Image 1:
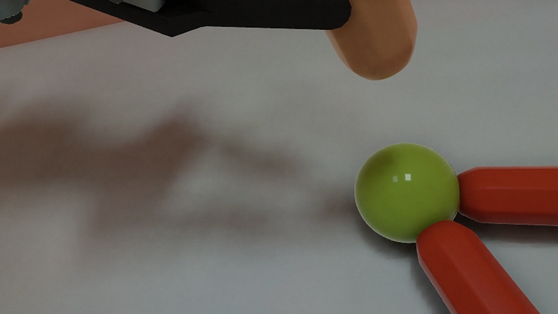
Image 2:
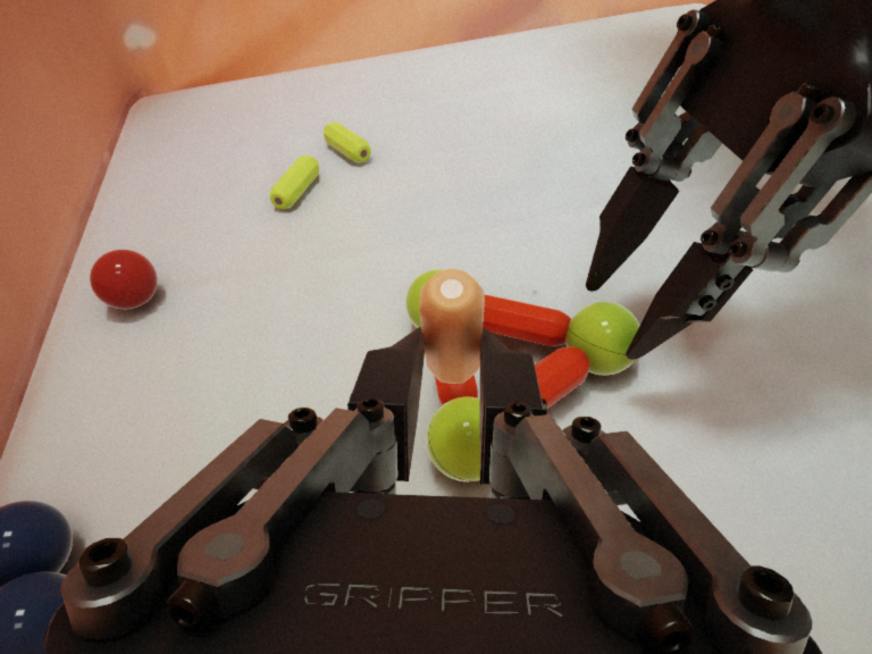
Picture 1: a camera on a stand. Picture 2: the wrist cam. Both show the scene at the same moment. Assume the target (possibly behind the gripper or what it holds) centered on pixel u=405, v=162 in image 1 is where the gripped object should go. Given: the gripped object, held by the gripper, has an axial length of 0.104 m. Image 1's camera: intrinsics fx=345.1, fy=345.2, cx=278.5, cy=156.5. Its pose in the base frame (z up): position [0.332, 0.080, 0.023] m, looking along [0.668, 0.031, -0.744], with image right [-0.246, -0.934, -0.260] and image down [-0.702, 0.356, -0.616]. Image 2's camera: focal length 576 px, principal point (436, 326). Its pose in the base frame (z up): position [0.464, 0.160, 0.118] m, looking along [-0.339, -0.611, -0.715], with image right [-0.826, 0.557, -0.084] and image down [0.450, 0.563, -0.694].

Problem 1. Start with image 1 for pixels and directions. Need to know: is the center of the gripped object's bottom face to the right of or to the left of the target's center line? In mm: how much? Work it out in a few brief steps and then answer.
Bottom at (415, 130), target at (405, 162)
Gap along the axis ≈ 10.7 mm
Pushed straight on, it lands at (414, 153)
Its miss has a component of 8.6 px to the right
Scale that way ≈ 3.39 px/mm
Offset = 8.6 / 3.39 = 2.5 mm
Answer: right, 2.5 mm

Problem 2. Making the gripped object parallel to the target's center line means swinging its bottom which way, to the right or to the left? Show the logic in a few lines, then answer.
Bottom at (415, 130)
30 mm back along its center line: (381, 51)
If it were straight, that would be at (420, 42)
The difference has a component of 38.9 px to the left
At about 4.53 px/mm, that's 38.9 / 4.53 = 8.6 mm
Its upper end leans asin(8.6 / 30) = 17° that way, so its bottom points to the right
Answer: left

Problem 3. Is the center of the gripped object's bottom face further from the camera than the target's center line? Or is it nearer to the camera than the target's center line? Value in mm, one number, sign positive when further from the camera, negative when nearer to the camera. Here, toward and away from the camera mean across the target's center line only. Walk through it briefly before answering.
Image 1: bottom at (415, 130), target at (405, 162)
Image 2: bottom at (454, 393), target at (465, 414)
Let g be the gap along the axis, d the offset away from image 1's camera, and s the offset to the right in image 1
s ≈ 2.5 mm
In image 1 it looks 9.3 mm out along the axis: 0.6 g + 0.8 d - 0.01 s = 9.3
In image 2 it looks -3.7 mm across the axis (right is positive): -1.0 d - 0.05 s = -3.7
Solving: g = 10.8 mm, d = 3.6 mm
Answer: 3.6
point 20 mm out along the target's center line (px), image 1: (406, 117)
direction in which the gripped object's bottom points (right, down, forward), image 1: [0.52, 0.59, 0.62]
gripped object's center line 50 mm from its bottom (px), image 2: (452, 335)
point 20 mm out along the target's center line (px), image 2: (463, 382)
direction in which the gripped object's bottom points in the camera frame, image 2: [0.04, 0.46, 0.89]
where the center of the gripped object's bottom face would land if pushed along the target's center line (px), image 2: (456, 410)

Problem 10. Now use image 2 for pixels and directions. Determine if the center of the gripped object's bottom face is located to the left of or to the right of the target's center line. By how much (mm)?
left, 3.7 mm
